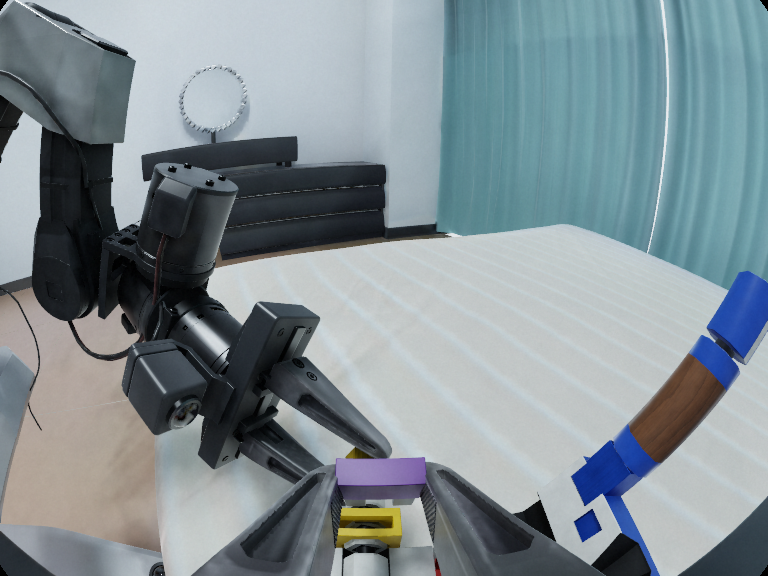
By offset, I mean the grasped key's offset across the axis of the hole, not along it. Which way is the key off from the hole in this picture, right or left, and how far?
Right, 5.5 mm
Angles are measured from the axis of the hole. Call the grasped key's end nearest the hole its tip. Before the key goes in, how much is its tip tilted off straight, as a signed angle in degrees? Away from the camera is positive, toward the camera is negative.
+16.1°
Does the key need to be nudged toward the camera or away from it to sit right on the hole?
Away from it
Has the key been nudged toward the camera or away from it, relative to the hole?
Toward it
